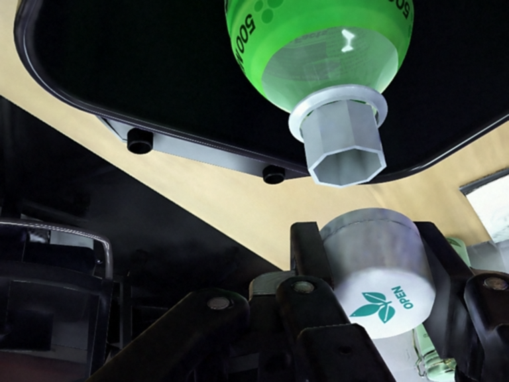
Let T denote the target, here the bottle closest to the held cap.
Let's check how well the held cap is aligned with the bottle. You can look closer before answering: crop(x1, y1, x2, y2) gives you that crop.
crop(200, 80, 470, 350)
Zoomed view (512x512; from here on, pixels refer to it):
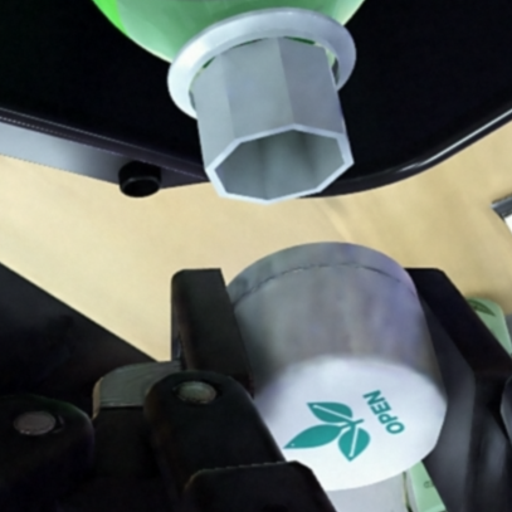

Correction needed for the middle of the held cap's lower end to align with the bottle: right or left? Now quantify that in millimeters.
left, 0.8 mm

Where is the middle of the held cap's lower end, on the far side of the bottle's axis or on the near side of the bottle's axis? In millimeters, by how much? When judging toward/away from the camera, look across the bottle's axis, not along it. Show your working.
Leading end at (313, 313), bottle at (279, 166)
Gap along the axis ≈ 28.5 mm
Pushed straight on, it lands at (281, 150)
Its miss has a component of 15.9 px to the near side
Scale that way ≈ 3.2 px/mm
Offset = 15.9 / 3.2 = 5.0 mm
=> near side, 5.0 mm

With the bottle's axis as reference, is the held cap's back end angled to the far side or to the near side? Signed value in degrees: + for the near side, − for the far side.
19

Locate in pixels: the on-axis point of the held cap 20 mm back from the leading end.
(336, 424)

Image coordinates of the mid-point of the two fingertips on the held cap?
(303, 325)

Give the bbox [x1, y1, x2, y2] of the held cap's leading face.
[212, 240, 416, 379]

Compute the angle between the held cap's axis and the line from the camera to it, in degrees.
48°

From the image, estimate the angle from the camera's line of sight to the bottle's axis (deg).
59°

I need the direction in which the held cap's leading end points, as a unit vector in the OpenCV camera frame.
[-0.01, -0.66, 0.75]

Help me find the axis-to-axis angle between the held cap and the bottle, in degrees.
19°
